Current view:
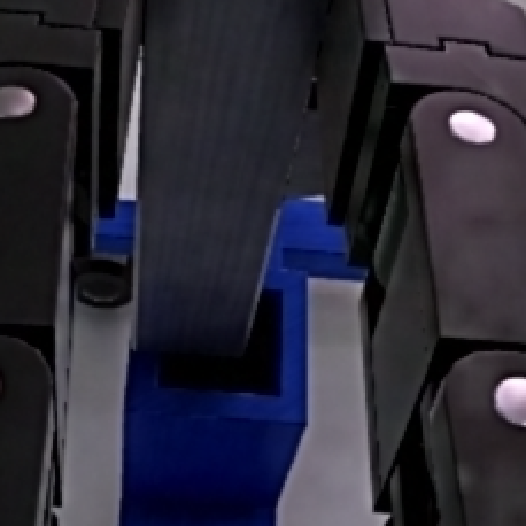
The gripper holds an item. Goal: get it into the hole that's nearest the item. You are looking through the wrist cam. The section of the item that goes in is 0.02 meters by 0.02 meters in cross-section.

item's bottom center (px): (190, 306)
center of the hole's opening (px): (219, 337)
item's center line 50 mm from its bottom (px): (211, 145)
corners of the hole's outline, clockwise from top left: (164, 282), (279, 292), (277, 395), (156, 385)
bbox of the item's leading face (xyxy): [130, 254, 246, 360]
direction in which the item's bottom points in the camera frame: [-0.10, 0.52, 0.85]
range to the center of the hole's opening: 19.7 cm
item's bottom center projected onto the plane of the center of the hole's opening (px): (189, 311)

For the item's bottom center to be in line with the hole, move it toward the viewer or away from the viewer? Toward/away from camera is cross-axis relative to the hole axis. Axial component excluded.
toward

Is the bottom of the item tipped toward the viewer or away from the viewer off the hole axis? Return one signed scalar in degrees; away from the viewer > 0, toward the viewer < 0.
4

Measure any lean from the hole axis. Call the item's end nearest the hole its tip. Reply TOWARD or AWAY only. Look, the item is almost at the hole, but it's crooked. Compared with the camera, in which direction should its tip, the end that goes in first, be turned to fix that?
TOWARD

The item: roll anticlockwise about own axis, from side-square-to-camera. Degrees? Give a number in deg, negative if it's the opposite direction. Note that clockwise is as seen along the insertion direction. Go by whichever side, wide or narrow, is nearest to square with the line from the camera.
4
